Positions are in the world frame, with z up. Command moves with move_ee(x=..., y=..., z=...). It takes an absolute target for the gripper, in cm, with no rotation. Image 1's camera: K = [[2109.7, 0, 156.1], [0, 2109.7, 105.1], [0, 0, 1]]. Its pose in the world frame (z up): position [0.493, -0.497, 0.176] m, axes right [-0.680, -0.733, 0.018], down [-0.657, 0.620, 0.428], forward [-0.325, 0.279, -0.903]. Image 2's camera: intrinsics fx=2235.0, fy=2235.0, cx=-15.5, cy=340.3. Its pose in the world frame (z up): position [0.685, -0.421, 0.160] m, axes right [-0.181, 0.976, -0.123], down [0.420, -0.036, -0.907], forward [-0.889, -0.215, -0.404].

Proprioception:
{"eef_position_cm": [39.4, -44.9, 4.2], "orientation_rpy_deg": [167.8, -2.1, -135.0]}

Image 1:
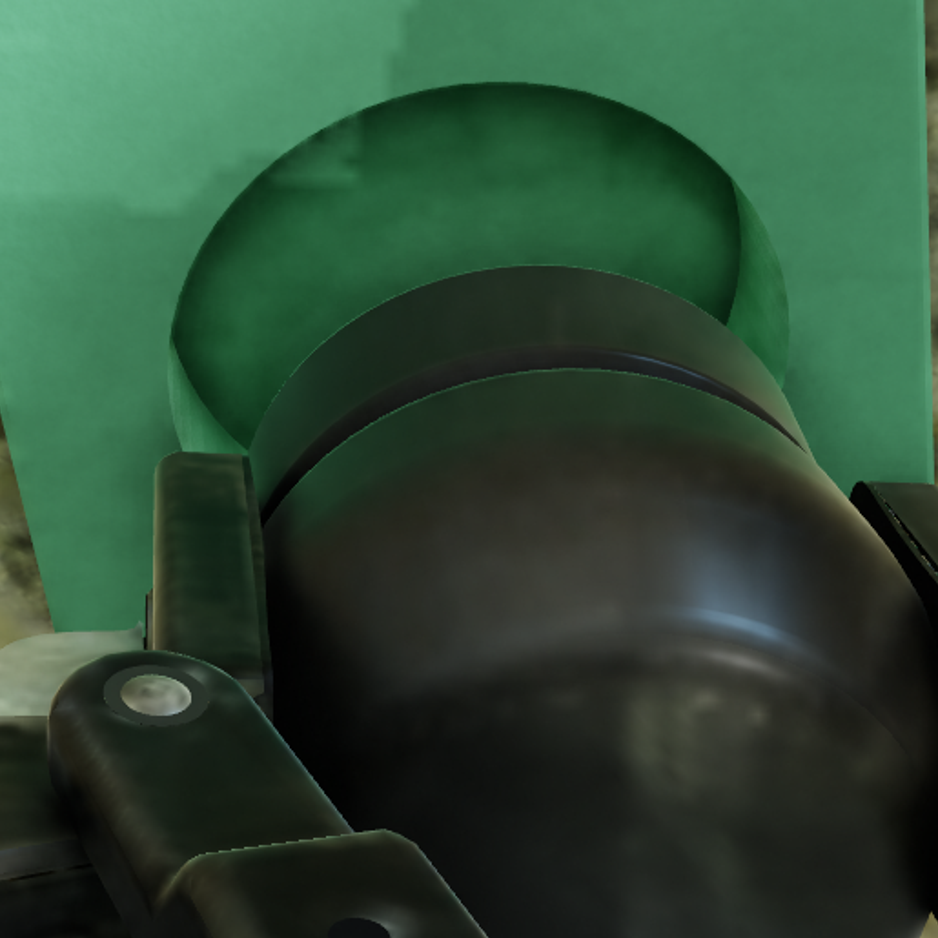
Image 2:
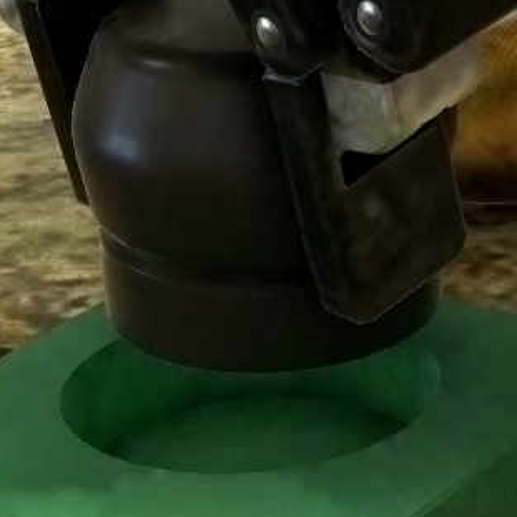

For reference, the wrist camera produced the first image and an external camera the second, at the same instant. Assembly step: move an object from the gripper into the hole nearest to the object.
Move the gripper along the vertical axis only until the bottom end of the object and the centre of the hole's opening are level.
move_ee(x=39.4, y=-44.9, z=3.3)
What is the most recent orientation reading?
[167.8, -2.1, -135.0]
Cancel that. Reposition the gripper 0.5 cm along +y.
move_ee(x=39.4, y=-44.4, z=4.2)
